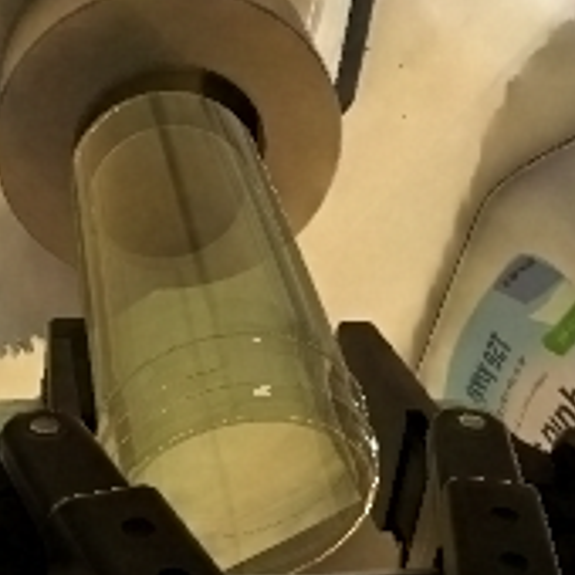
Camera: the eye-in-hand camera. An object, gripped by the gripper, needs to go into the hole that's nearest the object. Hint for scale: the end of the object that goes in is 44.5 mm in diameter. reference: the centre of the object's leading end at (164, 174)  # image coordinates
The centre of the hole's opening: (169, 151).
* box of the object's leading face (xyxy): [70, 88, 255, 252]
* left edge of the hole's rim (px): (73, 163)
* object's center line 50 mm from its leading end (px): (196, 304)
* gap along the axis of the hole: 4 mm
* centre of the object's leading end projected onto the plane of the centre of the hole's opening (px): (163, 165)
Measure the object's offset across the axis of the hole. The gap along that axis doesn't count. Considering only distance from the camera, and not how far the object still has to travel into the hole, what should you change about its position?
Move it closer to the camera
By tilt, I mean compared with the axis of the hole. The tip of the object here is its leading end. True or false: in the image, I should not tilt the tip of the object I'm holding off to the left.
True
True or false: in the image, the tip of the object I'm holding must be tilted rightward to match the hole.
True
